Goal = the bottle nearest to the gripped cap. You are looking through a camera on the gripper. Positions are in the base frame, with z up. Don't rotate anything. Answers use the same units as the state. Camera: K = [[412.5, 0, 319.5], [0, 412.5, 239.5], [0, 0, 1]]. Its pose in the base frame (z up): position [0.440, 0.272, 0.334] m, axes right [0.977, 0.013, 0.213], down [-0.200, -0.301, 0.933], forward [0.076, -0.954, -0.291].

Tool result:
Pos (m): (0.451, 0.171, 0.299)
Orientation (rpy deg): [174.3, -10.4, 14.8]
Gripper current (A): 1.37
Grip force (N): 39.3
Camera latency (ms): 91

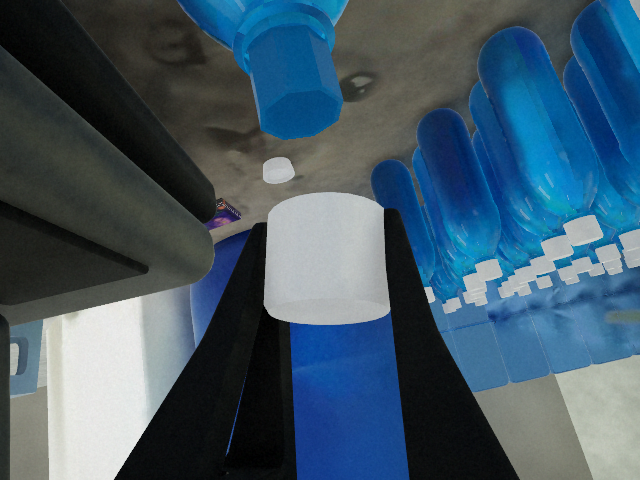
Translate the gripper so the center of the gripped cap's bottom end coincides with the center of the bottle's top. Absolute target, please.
(0.451, 0.169, 0.265)
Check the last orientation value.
[174.3, -10.4, 14.8]
